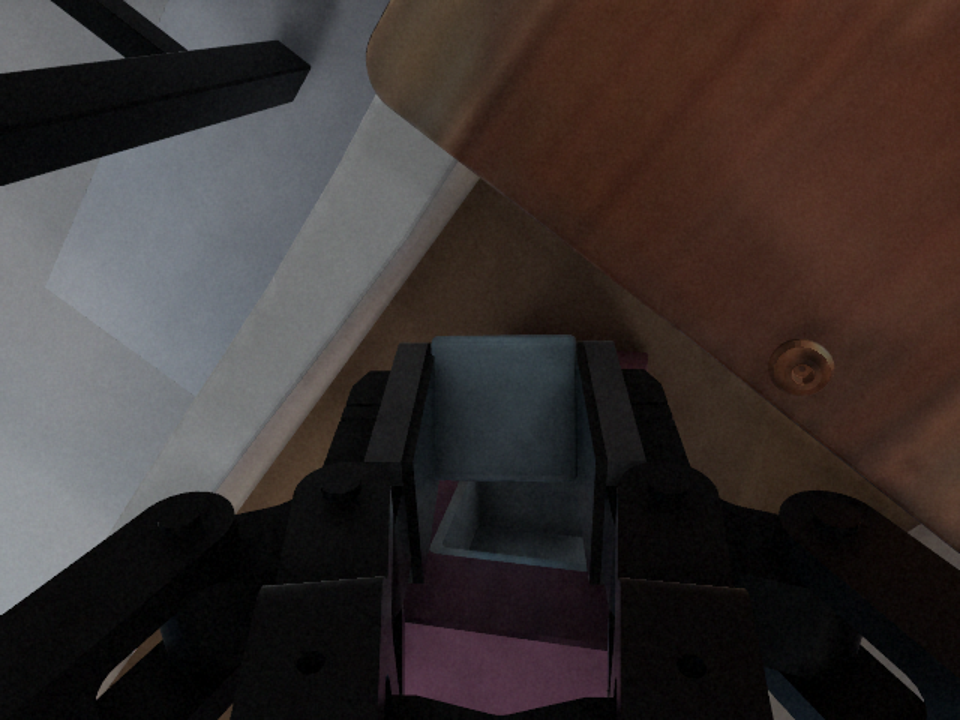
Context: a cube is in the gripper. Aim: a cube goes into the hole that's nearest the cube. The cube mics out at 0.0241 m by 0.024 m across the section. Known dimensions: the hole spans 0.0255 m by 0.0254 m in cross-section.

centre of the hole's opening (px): (526, 510)
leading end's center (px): (509, 470)
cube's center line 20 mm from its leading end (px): (508, 358)
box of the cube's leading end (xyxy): [431, 459, 577, 483]
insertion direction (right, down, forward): [0.04, 0.91, 0.42]
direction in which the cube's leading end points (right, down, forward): [0.01, 1.00, 0.02]
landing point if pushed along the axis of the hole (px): (510, 509)
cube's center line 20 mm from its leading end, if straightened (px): (506, 369)
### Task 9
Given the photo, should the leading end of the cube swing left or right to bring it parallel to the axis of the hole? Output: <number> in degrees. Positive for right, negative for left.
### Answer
1
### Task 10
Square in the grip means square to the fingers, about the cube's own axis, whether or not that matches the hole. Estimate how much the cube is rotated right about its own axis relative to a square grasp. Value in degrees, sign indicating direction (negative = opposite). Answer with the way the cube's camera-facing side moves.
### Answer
-4
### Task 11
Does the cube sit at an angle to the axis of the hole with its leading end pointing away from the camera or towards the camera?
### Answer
towards
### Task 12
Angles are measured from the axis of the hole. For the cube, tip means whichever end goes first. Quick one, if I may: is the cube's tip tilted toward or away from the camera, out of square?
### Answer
Toward
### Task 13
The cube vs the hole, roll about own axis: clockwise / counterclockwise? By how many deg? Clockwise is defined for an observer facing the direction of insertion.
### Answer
counterclockwise, 7 deg
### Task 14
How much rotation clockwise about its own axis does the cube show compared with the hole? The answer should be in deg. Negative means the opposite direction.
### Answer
-7
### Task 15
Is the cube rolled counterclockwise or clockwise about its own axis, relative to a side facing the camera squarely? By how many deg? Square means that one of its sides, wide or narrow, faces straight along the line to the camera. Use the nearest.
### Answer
clockwise, 4 deg
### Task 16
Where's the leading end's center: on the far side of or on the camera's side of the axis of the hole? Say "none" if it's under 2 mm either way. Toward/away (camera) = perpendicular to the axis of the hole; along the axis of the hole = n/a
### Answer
none
